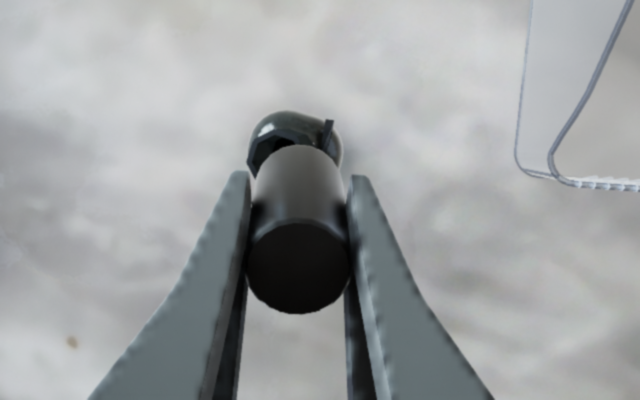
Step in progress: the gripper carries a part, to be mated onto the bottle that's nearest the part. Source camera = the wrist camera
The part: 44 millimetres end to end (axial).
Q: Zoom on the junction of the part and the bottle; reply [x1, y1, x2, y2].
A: [170, 110, 430, 370]
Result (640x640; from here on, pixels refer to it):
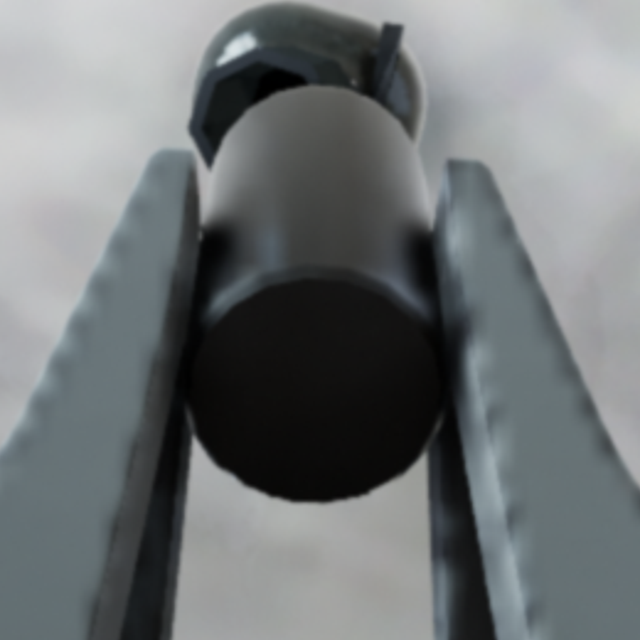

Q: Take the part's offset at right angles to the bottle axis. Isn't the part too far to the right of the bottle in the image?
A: Yes

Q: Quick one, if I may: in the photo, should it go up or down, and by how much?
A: Up, 5.6 mm

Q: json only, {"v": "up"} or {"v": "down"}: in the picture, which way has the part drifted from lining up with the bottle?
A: {"v": "down"}

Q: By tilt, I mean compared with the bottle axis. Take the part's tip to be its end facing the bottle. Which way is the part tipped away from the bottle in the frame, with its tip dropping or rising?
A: rising

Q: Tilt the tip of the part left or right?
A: Right
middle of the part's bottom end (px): (317, 187)
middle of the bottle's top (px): (263, 123)
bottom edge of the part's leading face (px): (318, 286)
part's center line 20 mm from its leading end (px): (316, 264)
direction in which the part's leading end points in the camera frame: [-0.03, -0.34, 0.94]
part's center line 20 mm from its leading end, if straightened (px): (297, 208)
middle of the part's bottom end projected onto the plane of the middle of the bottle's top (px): (328, 176)
